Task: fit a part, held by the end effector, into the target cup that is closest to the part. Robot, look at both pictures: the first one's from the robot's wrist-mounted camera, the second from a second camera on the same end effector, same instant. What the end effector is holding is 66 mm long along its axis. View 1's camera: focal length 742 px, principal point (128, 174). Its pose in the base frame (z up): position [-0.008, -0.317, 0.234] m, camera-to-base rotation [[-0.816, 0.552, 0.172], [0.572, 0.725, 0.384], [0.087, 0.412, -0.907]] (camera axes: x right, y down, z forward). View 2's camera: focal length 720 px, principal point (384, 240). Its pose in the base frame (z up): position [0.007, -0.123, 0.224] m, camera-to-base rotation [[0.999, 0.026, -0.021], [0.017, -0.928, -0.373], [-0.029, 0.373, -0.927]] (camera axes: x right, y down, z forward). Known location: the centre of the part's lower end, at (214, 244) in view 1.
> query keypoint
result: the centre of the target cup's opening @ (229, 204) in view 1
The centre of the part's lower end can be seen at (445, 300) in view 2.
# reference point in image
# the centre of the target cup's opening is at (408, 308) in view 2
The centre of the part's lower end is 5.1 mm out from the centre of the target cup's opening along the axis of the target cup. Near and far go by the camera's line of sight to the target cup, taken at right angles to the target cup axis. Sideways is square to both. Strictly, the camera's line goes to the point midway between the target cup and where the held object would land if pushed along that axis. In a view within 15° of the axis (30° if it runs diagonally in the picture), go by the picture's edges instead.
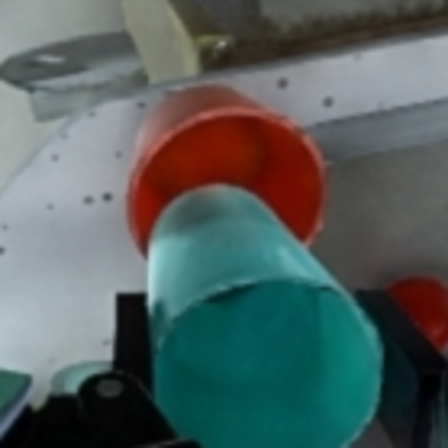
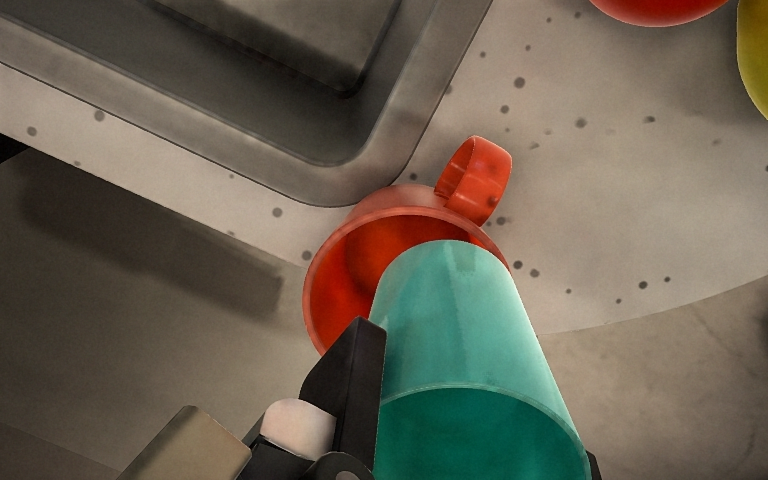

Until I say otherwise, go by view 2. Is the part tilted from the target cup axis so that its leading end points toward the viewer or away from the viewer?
Toward
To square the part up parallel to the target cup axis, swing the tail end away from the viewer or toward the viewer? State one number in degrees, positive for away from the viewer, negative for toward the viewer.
-5
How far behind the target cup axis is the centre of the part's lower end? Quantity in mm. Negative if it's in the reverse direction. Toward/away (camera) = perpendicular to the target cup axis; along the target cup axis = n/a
-4.4
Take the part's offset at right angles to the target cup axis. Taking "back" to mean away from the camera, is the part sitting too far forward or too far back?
too far forward
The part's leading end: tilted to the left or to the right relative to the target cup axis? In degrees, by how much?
Right, 1°
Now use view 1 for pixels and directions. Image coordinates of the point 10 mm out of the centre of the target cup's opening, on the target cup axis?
(236, 221)
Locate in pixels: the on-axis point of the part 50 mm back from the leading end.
(249, 341)
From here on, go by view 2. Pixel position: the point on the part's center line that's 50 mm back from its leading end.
(452, 431)
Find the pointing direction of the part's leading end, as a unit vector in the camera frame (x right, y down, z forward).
[0.05, -0.46, 0.89]
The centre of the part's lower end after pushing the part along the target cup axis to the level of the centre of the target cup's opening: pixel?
(444, 291)
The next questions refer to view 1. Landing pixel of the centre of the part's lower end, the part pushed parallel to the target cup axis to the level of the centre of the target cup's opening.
(210, 235)
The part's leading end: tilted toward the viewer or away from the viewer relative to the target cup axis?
Away
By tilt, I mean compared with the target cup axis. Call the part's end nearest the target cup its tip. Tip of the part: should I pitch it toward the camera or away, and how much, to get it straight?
Toward, 5°
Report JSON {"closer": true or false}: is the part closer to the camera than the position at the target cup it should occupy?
{"closer": false}
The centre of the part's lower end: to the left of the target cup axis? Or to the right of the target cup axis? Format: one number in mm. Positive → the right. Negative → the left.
-8.3
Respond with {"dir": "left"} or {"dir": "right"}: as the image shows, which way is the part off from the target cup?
{"dir": "left"}
